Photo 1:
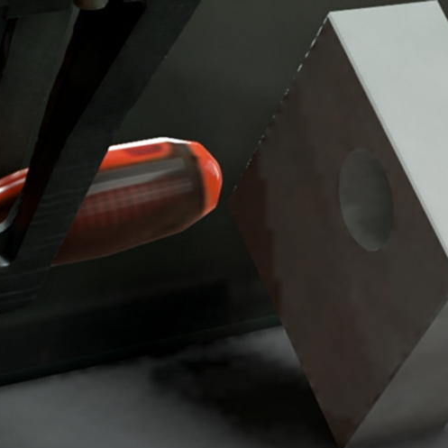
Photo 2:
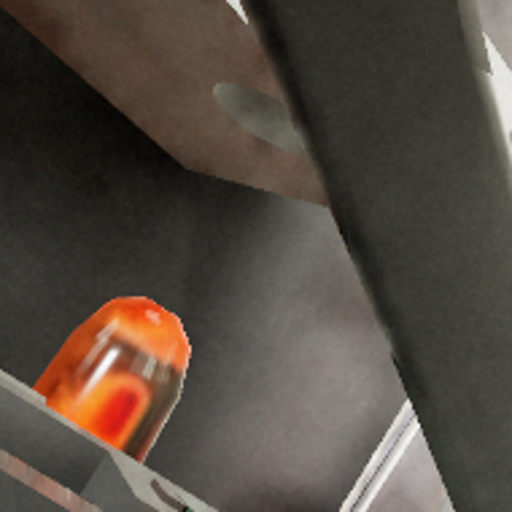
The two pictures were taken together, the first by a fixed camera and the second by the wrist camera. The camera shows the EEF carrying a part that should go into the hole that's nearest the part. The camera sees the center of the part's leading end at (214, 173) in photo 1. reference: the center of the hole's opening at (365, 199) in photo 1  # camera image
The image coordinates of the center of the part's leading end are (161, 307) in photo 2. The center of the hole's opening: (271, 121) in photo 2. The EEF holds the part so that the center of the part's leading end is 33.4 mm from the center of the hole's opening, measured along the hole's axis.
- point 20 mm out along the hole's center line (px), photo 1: (277, 214)
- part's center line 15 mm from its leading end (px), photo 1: (142, 191)
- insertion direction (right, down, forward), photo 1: [0.84, -0.17, 0.52]
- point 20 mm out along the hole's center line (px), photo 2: (203, 235)
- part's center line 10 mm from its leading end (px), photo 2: (124, 367)
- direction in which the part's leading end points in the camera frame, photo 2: [0.53, -0.84, -0.09]
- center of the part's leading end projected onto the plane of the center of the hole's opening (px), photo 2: (282, 103)
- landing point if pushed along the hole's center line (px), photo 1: (366, 151)
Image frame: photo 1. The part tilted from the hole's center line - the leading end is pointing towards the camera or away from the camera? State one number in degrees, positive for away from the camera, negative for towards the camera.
-3
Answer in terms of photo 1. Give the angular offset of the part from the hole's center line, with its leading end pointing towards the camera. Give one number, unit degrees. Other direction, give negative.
3
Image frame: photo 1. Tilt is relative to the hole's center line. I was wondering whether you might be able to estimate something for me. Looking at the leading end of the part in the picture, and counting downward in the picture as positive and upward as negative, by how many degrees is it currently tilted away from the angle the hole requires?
-5°
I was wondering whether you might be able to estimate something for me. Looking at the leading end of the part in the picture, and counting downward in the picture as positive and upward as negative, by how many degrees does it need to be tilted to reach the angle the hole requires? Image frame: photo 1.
+5°
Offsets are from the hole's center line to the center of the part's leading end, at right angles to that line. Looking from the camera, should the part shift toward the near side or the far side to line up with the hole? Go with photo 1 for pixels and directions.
Far side
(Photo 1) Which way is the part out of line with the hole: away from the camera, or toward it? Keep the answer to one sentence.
It is out of line toward the camera.
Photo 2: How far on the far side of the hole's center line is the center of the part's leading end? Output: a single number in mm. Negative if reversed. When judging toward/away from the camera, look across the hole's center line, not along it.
-10
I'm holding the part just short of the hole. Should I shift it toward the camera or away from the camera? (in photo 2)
I should shift it away from the camera.
